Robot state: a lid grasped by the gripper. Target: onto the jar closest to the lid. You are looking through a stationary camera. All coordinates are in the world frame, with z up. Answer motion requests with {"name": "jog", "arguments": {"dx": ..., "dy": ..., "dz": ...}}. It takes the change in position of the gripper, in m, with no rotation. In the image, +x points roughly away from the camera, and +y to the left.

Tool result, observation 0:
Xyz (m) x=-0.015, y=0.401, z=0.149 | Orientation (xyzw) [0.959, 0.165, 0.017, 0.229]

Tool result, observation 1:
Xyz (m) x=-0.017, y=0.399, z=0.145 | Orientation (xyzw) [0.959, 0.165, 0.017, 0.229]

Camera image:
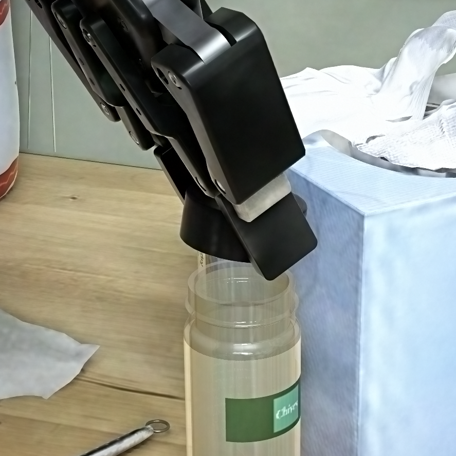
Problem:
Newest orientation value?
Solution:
[0.959, 0.165, 0.017, 0.229]
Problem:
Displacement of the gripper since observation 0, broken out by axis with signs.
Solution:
x=-0.002, y=-0.002, z=-0.004
